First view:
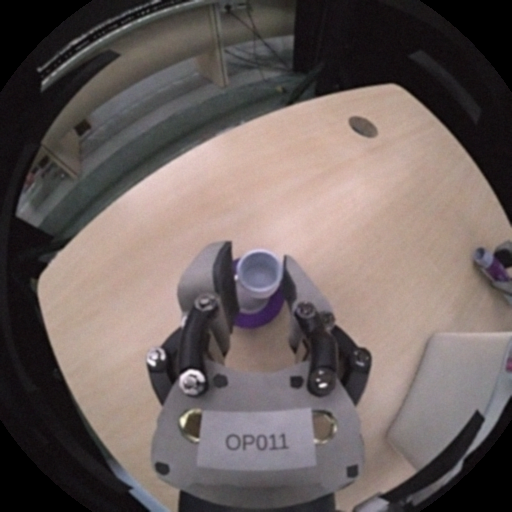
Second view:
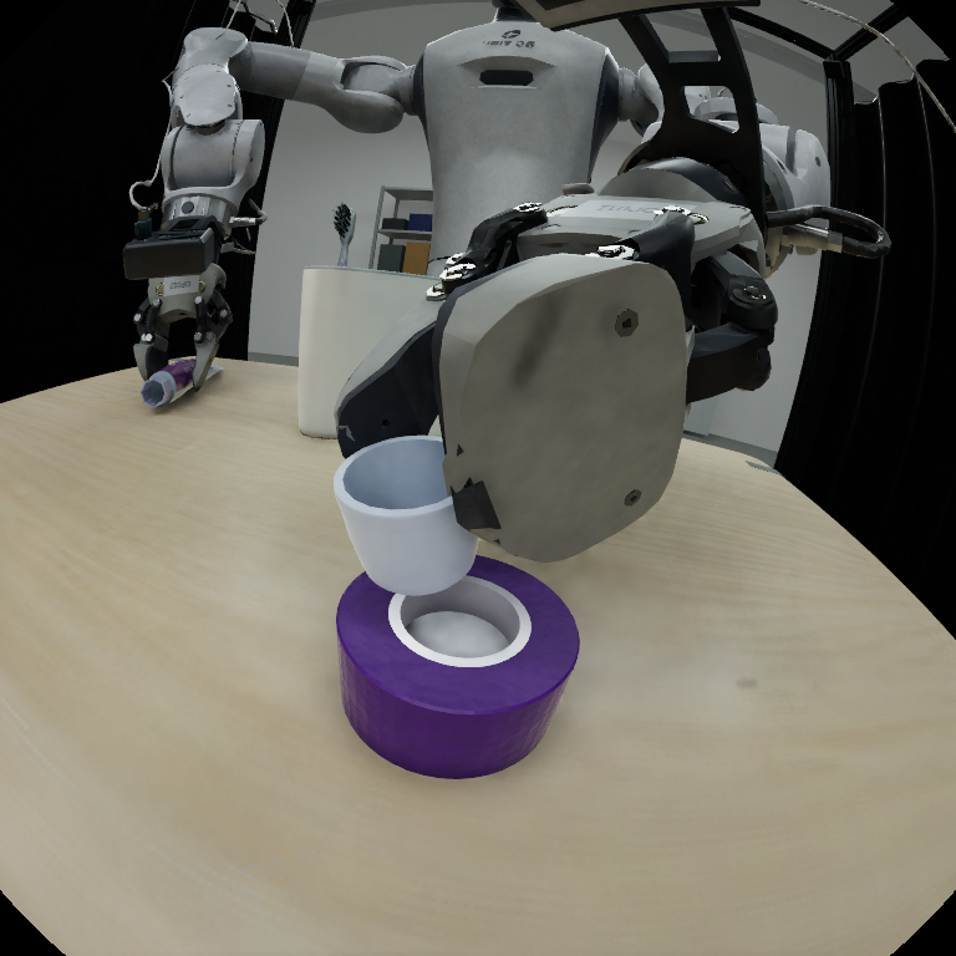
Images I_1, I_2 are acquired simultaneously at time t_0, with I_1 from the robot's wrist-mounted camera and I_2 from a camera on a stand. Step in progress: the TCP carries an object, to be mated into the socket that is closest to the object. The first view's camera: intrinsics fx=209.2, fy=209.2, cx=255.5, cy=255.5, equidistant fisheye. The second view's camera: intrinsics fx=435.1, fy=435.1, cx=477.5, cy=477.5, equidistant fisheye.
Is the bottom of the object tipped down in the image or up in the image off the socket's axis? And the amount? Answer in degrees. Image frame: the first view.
15 deg down
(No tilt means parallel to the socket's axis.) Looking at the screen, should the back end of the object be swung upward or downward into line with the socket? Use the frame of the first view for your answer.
downward
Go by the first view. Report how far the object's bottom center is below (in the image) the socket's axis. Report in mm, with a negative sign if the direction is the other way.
-6.3
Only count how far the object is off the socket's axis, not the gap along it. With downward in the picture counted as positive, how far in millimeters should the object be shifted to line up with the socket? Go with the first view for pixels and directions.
+6.3 mm
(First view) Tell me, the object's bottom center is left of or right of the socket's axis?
Right
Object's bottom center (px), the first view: (260, 282)
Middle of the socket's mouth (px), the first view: (248, 292)
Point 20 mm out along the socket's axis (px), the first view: (247, 290)
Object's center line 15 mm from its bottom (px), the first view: (260, 274)
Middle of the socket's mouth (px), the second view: (460, 615)
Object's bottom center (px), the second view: (419, 557)
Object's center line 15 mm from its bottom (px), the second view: (412, 502)
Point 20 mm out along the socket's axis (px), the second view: (472, 543)
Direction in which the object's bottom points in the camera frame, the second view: [0.02, 0.84, 0.54]
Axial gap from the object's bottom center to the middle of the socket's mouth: 13.6 mm
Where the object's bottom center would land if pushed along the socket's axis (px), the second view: (415, 604)
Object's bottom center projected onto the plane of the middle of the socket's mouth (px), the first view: (260, 284)
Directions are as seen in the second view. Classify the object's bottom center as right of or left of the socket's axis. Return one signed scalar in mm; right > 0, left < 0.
-11.0
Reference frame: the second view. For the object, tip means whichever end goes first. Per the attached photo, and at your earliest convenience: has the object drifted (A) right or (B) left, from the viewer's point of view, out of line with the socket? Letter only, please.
B
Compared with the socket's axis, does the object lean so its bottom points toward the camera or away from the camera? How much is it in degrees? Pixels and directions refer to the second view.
11 deg away
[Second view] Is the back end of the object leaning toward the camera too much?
Yes
